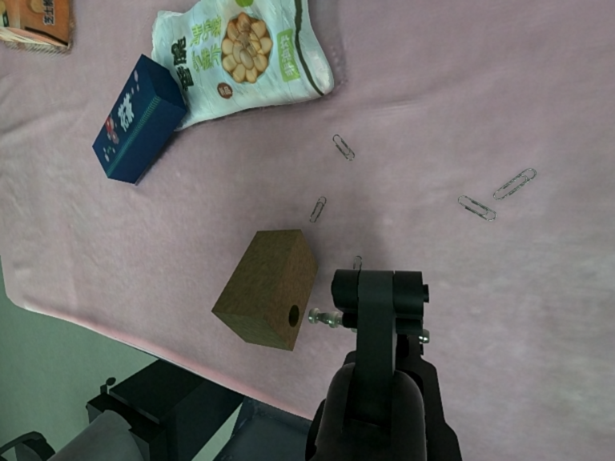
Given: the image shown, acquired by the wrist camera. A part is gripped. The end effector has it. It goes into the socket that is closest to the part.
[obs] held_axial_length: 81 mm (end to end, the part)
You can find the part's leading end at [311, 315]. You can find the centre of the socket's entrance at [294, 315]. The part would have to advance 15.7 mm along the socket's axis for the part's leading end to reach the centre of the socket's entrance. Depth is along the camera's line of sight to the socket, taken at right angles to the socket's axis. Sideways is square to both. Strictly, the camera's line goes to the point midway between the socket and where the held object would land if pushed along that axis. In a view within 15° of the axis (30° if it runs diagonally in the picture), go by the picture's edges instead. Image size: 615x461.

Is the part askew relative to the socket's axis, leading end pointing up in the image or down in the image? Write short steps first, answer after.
Leading end at [311, 315]
50 mm back along its center line: [377, 327]
If it were straight, that would be at [378, 323]
The difference has a component of 4.2 px down in the image
At about 1.59 px/mm, that's 4.2 / 1.59 = 2.6 mm
Its back end leans asin(2.6 / 50) = 3° that way, so its leading end points up in the image
Answer: up
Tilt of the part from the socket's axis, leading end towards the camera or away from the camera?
away
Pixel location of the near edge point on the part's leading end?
[307, 314]
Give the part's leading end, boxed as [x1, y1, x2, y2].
[307, 307, 315, 323]
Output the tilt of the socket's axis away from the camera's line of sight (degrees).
63
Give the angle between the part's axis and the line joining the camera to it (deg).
62
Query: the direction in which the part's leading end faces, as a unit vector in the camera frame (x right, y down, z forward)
[-0.86, 0.01, 0.50]
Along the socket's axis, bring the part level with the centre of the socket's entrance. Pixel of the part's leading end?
[293, 313]
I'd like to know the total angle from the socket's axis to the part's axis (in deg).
5
